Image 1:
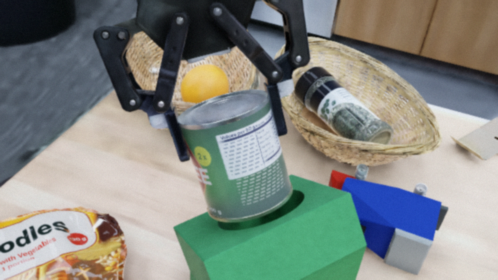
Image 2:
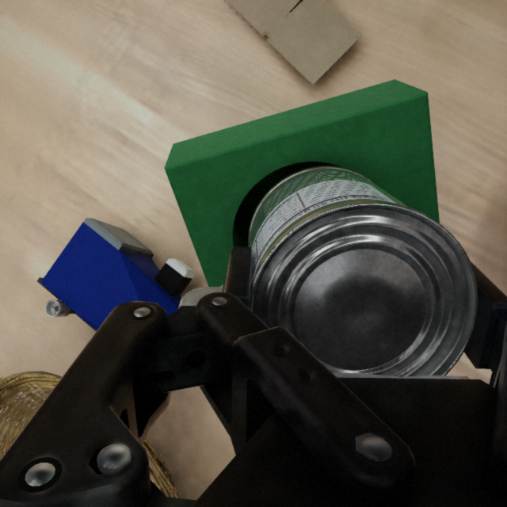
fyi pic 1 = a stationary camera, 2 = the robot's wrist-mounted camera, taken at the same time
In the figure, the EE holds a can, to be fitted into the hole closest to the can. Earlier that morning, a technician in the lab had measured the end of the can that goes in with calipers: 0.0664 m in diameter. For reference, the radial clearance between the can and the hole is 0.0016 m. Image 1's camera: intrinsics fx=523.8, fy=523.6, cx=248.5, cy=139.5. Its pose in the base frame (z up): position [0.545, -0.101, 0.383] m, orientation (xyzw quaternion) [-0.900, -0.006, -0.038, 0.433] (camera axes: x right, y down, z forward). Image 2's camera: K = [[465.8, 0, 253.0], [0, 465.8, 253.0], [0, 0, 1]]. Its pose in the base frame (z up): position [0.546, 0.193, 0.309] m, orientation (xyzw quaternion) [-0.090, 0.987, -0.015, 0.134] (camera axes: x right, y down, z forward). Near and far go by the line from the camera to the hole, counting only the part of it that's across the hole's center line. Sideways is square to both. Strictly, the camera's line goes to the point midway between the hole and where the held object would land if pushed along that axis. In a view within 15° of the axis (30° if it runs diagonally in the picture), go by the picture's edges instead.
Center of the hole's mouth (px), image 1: (260, 208)
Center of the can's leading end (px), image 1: (250, 199)
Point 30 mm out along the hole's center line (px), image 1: (248, 172)
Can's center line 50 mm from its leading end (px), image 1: (232, 139)
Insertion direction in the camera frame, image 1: [0.32, 0.93, 0.18]
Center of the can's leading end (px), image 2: (322, 241)
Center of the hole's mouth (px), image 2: (307, 234)
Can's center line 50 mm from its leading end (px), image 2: (345, 283)
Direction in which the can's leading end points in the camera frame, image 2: [-0.01, -0.32, 0.95]
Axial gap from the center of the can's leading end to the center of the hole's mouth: 11 mm
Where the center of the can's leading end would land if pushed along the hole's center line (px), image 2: (318, 231)
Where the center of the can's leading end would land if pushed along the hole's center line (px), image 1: (254, 211)
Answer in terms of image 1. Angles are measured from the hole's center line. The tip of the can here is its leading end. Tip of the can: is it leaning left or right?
Left.
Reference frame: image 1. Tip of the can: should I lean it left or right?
Right.
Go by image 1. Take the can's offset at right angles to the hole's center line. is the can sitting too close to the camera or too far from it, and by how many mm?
too close to the camera, 2 mm
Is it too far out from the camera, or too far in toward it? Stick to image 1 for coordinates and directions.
Too far in toward the camera, 2 mm.
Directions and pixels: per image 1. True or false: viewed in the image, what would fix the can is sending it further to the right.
True
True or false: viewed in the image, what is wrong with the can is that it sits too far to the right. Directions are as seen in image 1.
False
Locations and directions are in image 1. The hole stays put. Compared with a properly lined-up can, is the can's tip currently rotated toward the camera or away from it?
The tip is rotated 9° away from the camera.
